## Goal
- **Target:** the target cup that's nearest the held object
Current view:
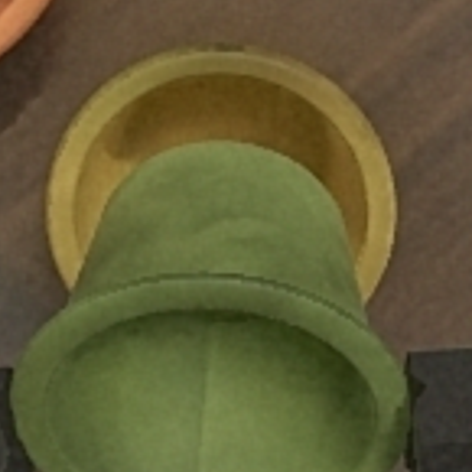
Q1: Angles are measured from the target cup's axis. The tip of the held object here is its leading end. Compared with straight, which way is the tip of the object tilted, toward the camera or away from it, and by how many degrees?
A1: Toward the camera, 19°

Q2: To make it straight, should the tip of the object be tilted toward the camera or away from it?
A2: The tip should be tilted 19° away from the camera.
